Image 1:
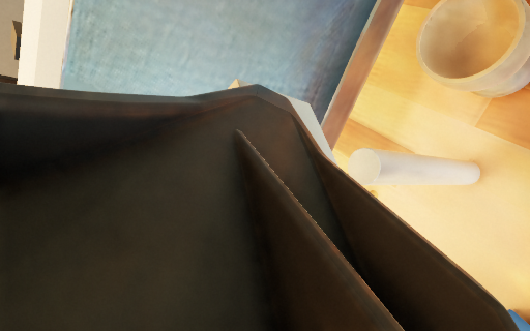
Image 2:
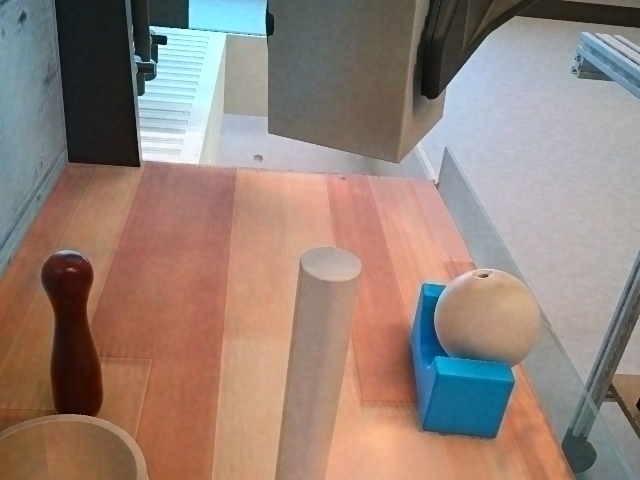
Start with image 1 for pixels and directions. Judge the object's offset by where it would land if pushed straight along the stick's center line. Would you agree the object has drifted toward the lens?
No
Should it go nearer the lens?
Yes
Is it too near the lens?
No
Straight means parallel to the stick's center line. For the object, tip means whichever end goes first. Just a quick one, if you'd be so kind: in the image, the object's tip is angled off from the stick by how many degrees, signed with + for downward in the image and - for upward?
+3°
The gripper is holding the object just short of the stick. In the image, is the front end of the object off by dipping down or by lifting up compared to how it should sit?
down
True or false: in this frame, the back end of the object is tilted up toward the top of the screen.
True
